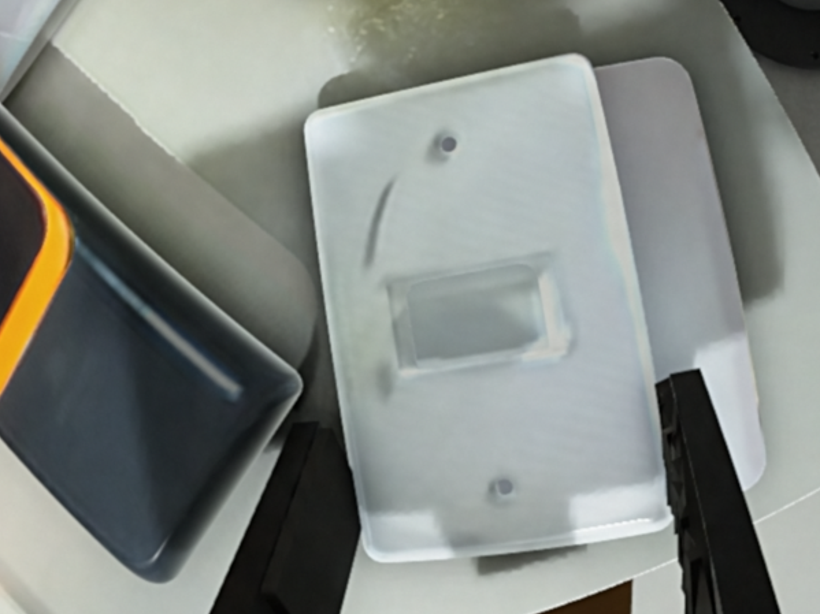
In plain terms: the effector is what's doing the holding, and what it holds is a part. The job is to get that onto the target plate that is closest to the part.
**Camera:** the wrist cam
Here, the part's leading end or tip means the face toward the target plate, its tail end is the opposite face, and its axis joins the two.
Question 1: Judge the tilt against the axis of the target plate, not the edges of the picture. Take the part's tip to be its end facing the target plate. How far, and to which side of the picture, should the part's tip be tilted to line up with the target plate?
8° to the left

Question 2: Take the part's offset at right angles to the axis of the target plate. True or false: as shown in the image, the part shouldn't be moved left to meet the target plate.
True

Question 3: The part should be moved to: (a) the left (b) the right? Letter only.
b

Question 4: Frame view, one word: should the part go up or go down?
up
